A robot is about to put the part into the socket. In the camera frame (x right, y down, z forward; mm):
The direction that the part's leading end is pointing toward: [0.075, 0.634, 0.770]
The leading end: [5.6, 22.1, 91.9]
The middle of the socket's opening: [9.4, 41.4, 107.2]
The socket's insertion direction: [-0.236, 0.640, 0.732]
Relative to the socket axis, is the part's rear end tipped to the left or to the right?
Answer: Left
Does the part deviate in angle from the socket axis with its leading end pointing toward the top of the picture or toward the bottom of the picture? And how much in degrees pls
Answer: 2° up
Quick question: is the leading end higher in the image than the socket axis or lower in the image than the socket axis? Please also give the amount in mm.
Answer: 4.5 mm higher
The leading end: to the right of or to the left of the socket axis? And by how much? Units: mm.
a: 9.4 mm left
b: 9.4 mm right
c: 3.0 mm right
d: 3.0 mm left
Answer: a
